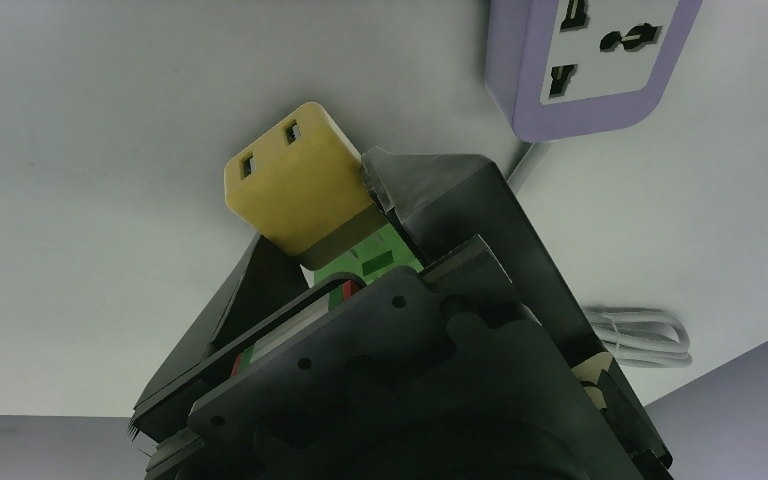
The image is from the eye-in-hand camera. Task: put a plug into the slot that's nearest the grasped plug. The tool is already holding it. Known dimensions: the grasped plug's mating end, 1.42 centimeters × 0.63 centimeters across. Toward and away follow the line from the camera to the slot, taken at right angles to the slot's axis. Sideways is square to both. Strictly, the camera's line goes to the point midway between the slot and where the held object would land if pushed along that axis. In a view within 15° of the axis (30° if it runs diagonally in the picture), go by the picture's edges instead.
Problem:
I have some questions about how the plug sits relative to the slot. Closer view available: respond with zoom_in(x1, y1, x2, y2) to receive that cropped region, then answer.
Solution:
zoom_in(270, 150, 420, 300)
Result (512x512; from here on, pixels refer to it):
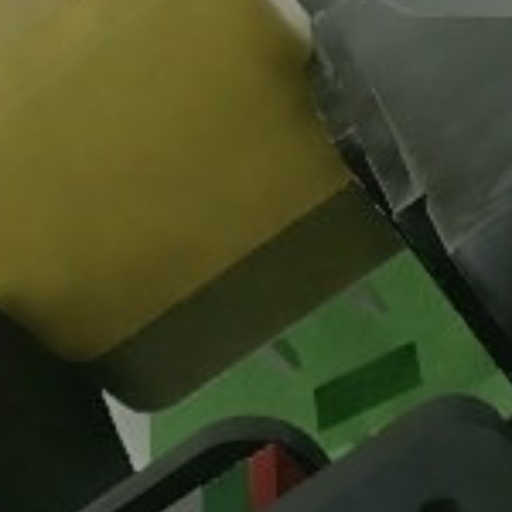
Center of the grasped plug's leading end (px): (338, 337)
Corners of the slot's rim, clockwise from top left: (313, 388), (414, 339), (422, 383), (318, 433)
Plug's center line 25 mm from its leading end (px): (221, 219)
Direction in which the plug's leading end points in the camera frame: [0.49, 0.53, 0.69]
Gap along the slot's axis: 8.8 mm
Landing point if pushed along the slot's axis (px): (374, 373)

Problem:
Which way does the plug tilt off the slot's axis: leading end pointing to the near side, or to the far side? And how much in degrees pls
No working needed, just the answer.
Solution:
0.8 deg to the far side

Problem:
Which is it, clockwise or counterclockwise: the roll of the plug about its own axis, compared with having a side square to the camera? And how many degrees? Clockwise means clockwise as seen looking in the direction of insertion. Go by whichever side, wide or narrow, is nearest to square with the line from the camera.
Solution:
15.9 deg clockwise

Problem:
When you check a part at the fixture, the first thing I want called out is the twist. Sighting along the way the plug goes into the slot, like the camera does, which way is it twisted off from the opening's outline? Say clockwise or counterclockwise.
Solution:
counterclockwise

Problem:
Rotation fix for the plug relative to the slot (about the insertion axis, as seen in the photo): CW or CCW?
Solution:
CW

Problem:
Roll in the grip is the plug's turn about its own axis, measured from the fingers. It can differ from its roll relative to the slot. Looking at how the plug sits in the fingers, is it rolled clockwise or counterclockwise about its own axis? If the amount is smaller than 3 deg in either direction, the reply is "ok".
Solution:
ok
